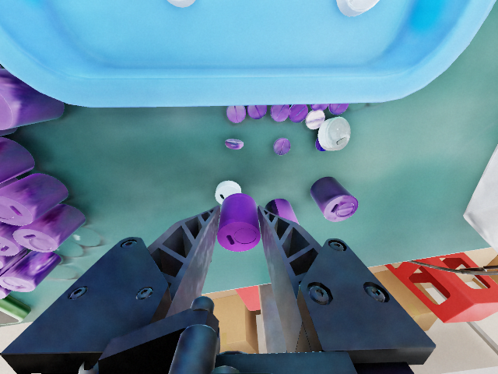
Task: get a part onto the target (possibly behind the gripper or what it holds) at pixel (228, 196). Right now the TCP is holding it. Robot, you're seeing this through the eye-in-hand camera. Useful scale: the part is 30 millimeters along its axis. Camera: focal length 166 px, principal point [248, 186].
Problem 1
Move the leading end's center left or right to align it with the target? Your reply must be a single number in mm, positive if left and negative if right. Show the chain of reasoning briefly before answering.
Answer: Leading end at [239, 207], target at [228, 196]
Gap along the axis ≈ 18.1 mm
Pushed straight on, it lands at [238, 194]
Its miss has a component of 10.3 px right
Scale that way ≈ 1.15 px/mm
Offset = 10.3 / 1.15 = 9.0 mm
So: +9.0
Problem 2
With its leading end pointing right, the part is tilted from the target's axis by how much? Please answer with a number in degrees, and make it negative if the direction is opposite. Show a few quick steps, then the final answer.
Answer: Leading end at [239, 207]
30 mm back along its center line: [239, 237]
If it were straight, that would be at [239, 238]
The difference has a component of 0.8 px left
At about 1.6 px/mm, that's 0.8 / 1.6 = 0.5 mm
Its back end leans asin(0.5 / 30) = 1° that way, so its leading end points right
So: +1
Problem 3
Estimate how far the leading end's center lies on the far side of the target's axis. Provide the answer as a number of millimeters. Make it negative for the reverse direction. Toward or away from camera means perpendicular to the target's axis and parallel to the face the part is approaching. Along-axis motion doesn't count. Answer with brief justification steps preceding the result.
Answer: Leading end at [239, 207], target at [228, 196]
Gap along the axis ≈ 18.1 mm
Pushed straight on, it lands at [238, 194]
Its miss has a component of 2.5 px towards the camera
Scale that way ≈ 0.94 px/mm
Offset = 2.5 / 0.94 = 2.7 mm
So: -2.7
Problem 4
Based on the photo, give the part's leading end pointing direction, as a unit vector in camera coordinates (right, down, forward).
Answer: [-0.05, -0.53, 0.84]
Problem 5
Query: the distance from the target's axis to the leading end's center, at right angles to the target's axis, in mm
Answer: 9.3 mm
